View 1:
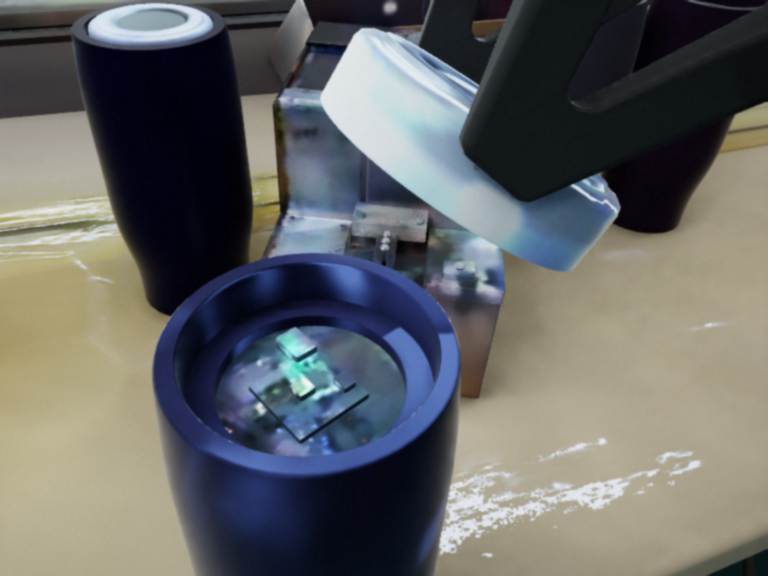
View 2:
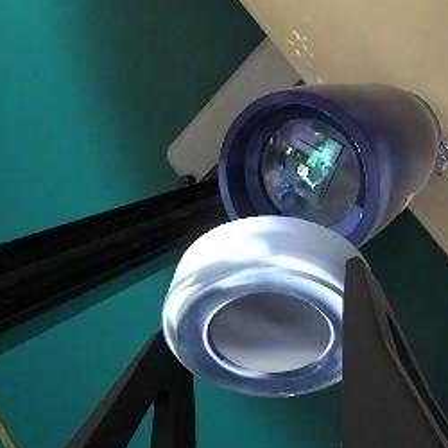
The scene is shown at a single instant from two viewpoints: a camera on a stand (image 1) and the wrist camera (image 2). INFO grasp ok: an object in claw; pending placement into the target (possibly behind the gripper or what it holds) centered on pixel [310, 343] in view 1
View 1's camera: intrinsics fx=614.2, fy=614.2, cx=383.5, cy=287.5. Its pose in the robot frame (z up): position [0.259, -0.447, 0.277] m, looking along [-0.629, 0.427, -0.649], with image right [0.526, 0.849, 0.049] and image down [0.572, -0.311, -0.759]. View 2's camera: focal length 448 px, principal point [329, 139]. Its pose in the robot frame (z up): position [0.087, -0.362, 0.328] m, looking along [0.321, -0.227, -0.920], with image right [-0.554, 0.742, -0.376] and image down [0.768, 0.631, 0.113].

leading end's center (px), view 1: [451, 176]
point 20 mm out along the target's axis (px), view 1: [307, 278]
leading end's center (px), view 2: [275, 294]
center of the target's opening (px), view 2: [292, 180]
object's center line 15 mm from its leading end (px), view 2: [270, 337]
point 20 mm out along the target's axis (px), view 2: [266, 191]
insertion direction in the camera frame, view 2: [0.38, -0.11, 0.92]
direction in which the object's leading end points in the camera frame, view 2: [-0.02, -0.49, 0.87]
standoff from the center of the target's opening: 43.3 mm
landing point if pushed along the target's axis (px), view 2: [329, 246]
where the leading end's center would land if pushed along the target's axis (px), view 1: [430, 330]
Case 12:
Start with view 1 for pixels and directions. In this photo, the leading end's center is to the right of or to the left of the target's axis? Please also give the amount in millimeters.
right, 28.9 mm
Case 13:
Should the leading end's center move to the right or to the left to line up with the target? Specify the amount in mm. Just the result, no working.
left, 28.9 mm
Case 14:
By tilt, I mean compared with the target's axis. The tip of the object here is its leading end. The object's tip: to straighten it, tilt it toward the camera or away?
Away, by 14°.
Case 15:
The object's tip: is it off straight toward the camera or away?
Toward, by 14°.
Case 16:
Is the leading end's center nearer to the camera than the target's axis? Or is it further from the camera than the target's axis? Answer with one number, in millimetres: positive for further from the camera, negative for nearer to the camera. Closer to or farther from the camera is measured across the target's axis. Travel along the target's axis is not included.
6.4
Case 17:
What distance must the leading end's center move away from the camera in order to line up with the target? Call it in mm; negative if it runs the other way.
-6.4
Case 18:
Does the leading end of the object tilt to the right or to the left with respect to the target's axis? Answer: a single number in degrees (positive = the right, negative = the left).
-29
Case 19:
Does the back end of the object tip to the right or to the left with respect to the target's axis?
right
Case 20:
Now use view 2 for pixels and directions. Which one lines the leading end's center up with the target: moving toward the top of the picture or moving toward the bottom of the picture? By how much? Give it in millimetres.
up, 24.9 mm
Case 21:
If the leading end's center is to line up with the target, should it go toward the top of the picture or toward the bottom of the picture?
up
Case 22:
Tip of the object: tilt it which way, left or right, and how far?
21° to the right
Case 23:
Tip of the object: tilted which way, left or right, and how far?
21° to the left
